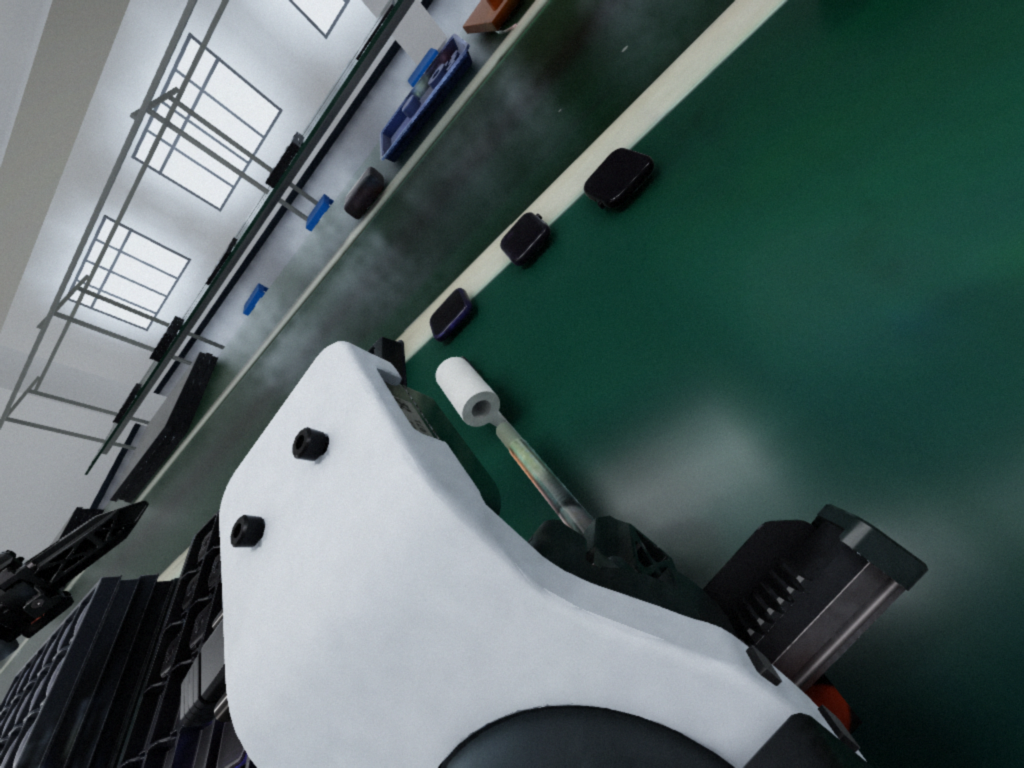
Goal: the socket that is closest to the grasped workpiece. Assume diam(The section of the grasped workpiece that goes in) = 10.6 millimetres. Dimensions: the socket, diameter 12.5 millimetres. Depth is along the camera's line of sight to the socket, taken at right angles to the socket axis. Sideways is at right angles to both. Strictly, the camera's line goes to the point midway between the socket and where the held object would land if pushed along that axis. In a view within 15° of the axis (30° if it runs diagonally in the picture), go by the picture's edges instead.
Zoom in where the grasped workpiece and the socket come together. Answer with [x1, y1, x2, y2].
[450, 380, 550, 480]
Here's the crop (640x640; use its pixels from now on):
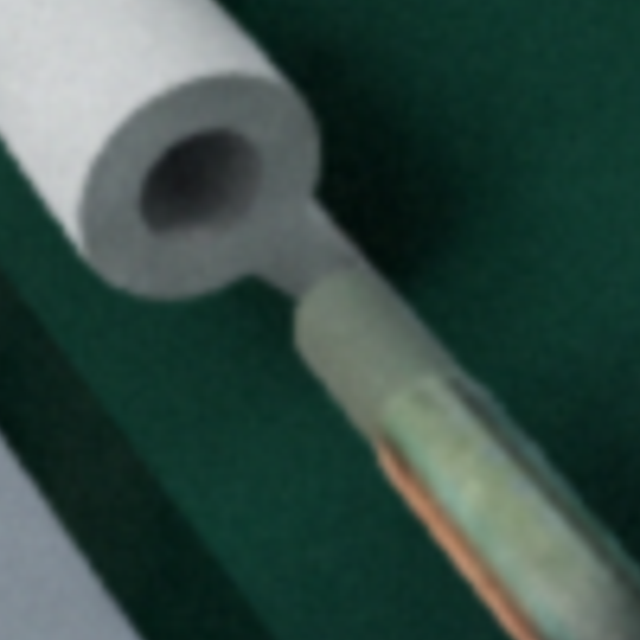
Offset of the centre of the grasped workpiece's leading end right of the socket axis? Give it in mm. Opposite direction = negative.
+2.6
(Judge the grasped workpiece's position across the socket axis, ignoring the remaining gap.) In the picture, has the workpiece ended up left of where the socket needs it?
No
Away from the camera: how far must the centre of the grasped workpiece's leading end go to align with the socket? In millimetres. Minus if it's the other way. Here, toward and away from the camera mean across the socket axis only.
-4.0
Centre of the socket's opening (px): (202, 188)
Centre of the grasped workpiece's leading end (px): (337, 310)
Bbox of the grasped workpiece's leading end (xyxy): [288, 264, 385, 356]
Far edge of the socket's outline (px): (233, 227)
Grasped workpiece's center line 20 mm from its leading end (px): (446, 444)
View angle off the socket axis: 41°
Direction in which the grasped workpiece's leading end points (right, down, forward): [-0.47, -0.47, 0.75]
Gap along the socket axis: 19.7 mm
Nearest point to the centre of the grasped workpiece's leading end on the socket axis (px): (293, 304)
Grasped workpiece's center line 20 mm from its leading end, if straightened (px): (445, 444)
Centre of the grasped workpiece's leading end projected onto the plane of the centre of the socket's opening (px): (243, 195)
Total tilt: 0°
